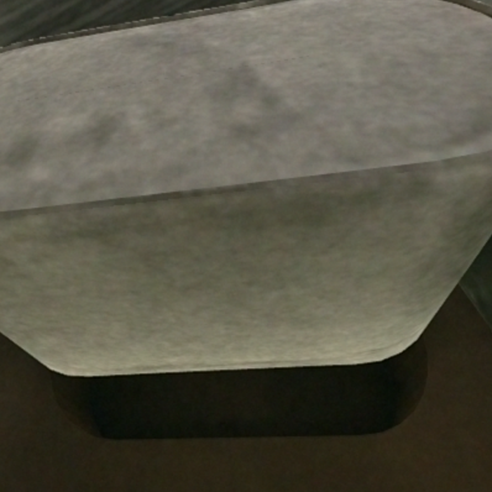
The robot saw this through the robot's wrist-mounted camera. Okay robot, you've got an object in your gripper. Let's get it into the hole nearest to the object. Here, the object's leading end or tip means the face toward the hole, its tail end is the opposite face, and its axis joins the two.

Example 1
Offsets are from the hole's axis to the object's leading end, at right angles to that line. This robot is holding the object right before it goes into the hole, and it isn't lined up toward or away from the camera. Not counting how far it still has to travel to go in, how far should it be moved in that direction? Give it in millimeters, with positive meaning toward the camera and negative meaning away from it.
+3.2 mm
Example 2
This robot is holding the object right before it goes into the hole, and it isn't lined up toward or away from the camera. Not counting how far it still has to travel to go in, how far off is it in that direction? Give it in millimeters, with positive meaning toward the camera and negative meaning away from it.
-3.2 mm
